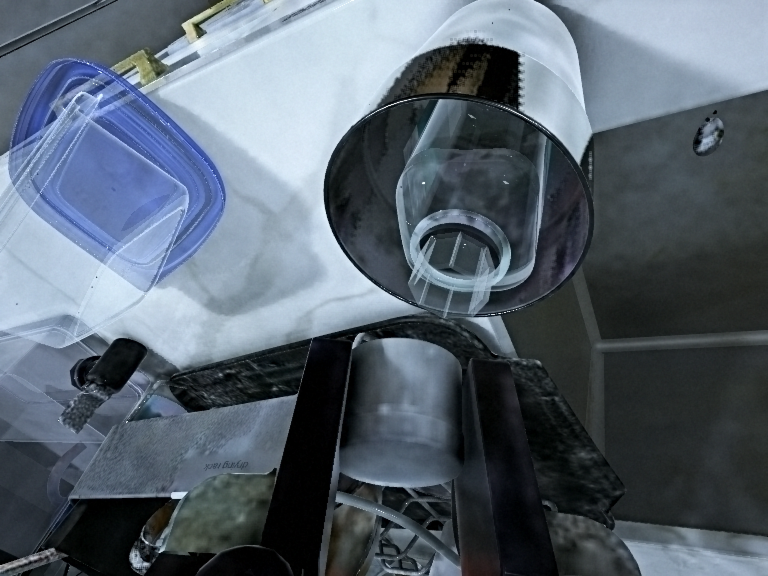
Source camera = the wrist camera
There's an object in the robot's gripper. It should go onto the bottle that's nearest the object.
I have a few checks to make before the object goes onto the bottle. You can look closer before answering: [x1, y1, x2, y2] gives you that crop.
[230, 160, 600, 530]
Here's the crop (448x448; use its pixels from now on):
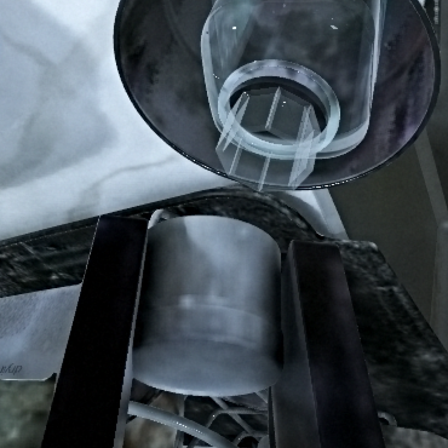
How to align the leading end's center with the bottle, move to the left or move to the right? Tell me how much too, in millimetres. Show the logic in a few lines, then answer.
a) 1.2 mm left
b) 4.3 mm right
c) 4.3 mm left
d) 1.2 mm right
Leading end at (207, 253), bottle at (263, 160)
Gap along the axis ≈ 23.1 mm
Pushed straight on, it lands at (241, 153)
Its miss has a component of 23.2 px to the left
Scale that way ≈ 5.43 px/mm
Offset = 23.2 / 5.43 = 4.3 mm
Final answer: b
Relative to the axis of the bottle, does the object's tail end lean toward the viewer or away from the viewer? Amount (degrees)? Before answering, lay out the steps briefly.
Leading end at (207, 253)
10 mm back along its center line: (204, 312)
If it were straight, that would be at (189, 307)
The difference has a component of 1.7 px away from the viewer
At about 3.25 px/mm, that's 1.7 / 3.25 = 0.5 mm
Its tail end leans asin(0.5 / 10) = 3° that way, so its leading end points toward the viewer
Final answer: 3° away
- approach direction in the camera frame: [0.29, -0.69, 0.66]
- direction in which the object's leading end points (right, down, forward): [0.07, -0.78, 0.63]
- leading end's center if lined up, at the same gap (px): (233, 262)
